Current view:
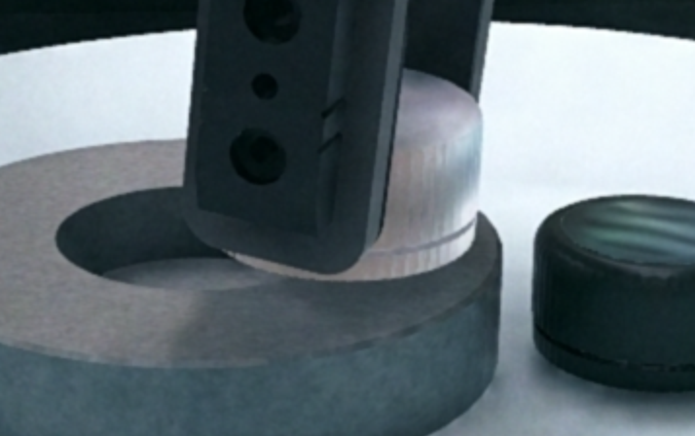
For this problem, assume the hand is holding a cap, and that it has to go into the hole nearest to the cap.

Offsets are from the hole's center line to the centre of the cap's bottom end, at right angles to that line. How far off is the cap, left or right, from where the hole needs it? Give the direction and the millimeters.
17.8 mm right
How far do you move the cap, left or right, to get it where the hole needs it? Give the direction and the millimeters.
17.8 mm left
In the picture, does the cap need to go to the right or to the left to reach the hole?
It needs to go to the left.
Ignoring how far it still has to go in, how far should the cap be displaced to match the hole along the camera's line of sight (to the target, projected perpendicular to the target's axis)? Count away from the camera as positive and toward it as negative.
+5.9 mm
